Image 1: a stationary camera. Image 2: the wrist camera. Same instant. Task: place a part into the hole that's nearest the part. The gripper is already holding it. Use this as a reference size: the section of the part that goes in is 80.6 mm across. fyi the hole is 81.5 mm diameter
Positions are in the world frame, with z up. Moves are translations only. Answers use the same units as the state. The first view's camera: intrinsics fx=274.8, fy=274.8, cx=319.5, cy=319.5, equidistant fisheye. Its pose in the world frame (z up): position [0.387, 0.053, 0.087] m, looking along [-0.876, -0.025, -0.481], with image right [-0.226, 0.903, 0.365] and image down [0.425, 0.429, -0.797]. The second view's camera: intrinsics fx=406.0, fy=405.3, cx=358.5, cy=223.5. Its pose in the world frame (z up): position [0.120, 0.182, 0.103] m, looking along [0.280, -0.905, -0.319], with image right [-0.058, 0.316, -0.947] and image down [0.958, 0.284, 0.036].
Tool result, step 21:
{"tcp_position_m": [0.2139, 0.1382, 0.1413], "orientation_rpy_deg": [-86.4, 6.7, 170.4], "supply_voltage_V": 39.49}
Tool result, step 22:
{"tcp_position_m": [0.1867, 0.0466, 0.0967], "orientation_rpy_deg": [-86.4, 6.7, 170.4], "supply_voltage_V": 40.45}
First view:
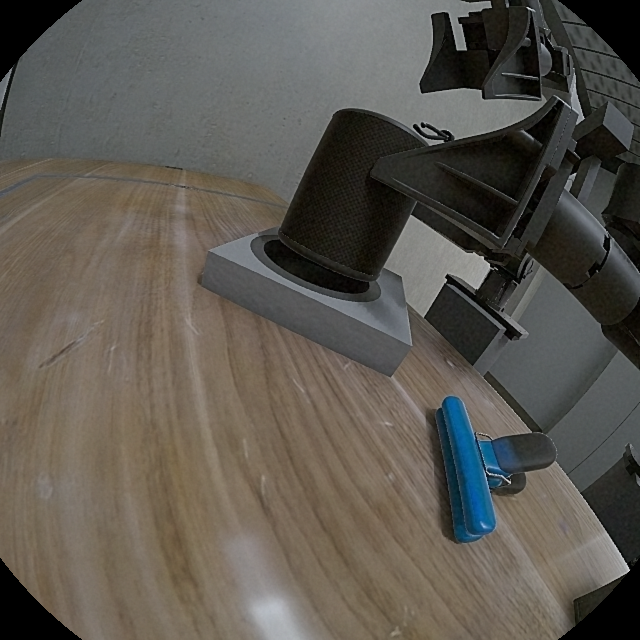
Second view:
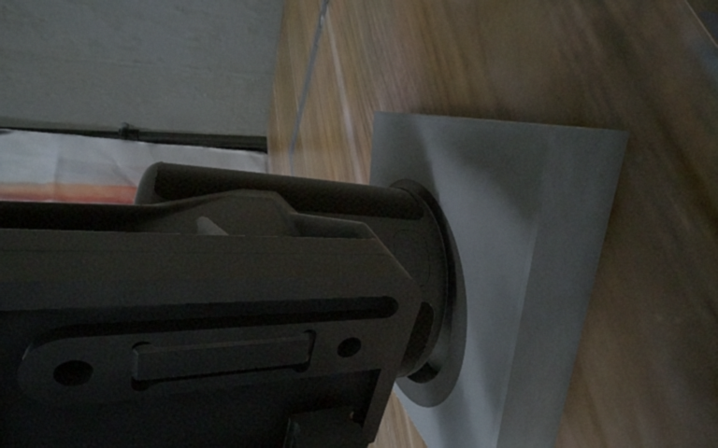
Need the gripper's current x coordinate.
0.1867
